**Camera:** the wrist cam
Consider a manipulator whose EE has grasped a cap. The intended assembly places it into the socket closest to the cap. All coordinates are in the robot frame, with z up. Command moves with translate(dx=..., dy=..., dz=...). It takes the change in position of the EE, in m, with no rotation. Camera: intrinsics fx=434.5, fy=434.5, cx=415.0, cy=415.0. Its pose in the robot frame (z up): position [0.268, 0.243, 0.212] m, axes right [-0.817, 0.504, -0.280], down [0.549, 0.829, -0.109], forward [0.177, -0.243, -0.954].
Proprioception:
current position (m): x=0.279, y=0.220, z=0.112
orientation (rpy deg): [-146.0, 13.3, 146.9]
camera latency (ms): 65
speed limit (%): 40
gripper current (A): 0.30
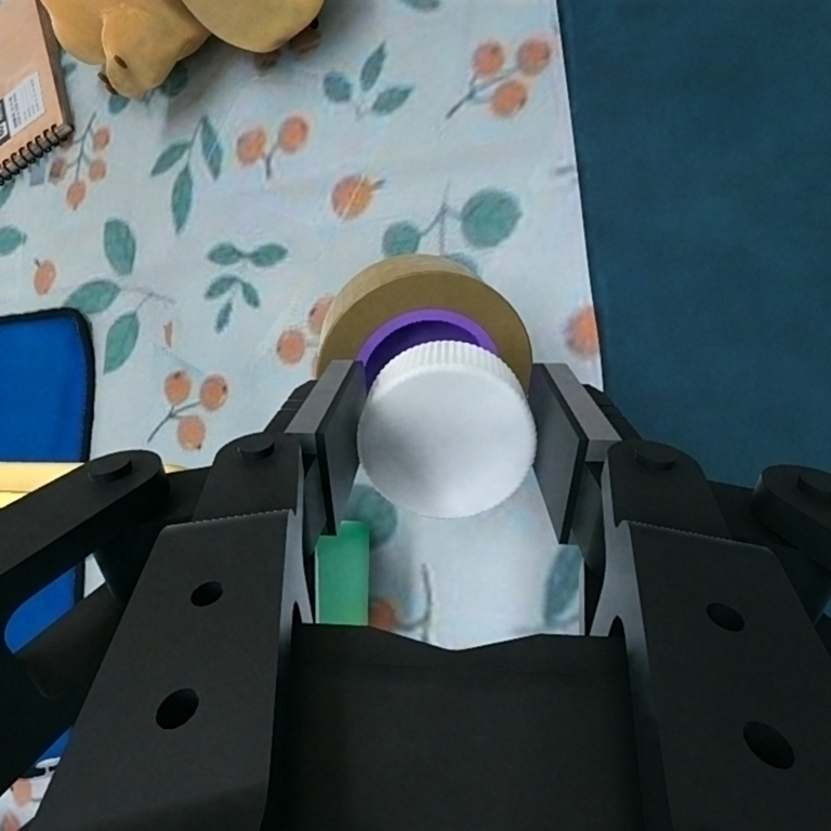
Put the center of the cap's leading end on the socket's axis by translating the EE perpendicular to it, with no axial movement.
translate(dx=0.002, dy=0.002, dz=-0.002)

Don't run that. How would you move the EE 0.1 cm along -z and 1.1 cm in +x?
translate(dx=0.011, dy=0.000, dz=-0.001)

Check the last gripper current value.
0.30 A
